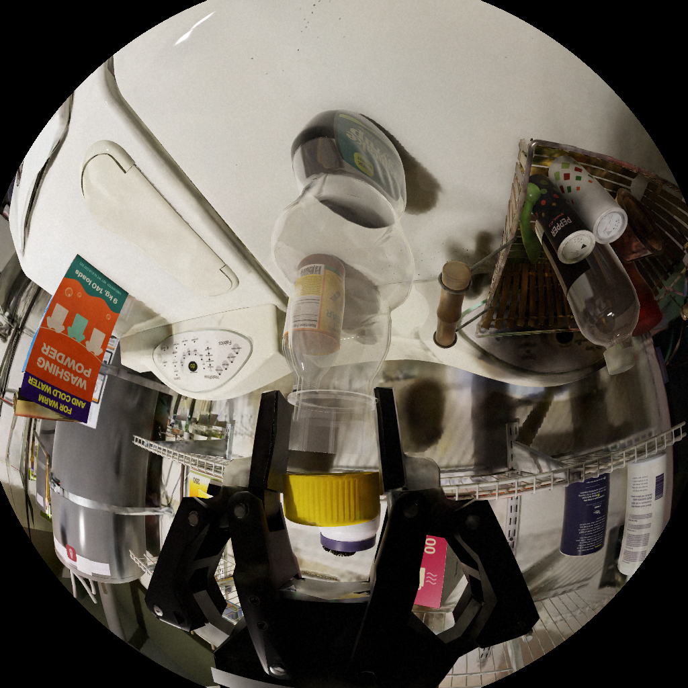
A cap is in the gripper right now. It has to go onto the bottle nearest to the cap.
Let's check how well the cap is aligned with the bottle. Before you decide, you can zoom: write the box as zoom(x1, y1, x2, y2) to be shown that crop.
zoom(260, 410, 410, 560)
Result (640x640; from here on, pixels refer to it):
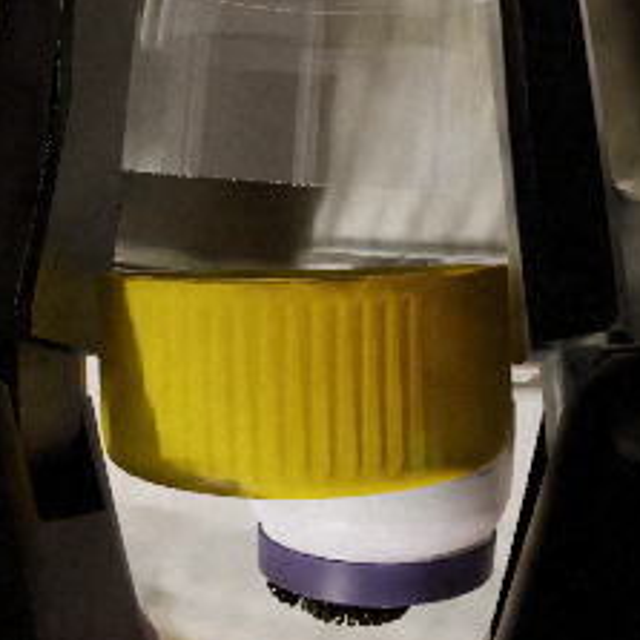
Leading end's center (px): (301, 273)
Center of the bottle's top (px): (301, 185)
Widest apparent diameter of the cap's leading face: 410 px
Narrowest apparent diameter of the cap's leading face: 13 px
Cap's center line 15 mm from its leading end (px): (308, 440)
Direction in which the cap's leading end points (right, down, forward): [-0.04, -0.88, 0.46]
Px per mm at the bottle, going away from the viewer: 0.0
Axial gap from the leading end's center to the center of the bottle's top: 7.7 mm
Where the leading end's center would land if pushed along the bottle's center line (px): (307, 186)

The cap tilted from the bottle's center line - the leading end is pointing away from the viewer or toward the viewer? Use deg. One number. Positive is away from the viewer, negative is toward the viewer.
+3

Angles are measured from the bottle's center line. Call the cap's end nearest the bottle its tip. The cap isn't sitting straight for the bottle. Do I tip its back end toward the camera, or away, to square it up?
Away

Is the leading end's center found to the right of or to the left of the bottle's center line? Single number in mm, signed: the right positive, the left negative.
+0.5

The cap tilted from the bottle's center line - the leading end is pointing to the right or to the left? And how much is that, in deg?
Left, 5°

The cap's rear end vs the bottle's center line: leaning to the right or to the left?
Right
